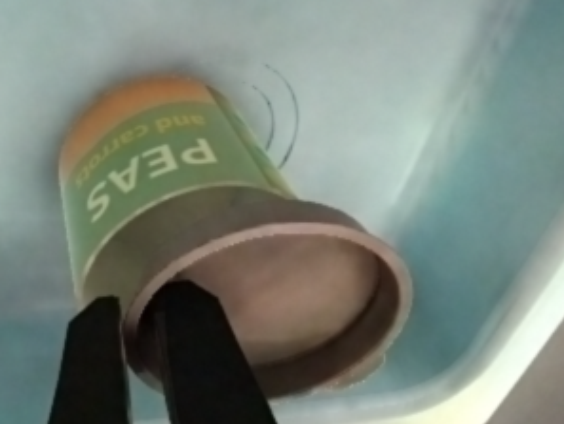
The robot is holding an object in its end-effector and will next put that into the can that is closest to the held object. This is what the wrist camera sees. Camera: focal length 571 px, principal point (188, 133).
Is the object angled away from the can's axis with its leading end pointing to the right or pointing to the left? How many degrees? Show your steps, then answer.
Leading end at (258, 291)
10 mm back along its center line: (268, 327)
If it were straight, that would be at (274, 324)
The difference has a component of 6.5 px to the left
At about 4.41 px/mm, that's 6.5 / 4.41 = 1.5 mm
Its tail end leans asin(1.5 / 10) = 9° that way, so its leading end points to the right
Answer: 9° right
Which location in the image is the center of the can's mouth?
(204, 284)
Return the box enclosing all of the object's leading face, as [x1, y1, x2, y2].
[134, 199, 378, 363]
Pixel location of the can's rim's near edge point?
(163, 199)
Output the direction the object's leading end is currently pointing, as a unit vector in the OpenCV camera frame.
[-0.13, -0.58, 0.80]
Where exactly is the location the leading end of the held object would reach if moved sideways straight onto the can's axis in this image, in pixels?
(213, 308)
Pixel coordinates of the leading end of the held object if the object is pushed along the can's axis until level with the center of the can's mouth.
(247, 268)
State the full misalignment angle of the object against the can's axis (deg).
9
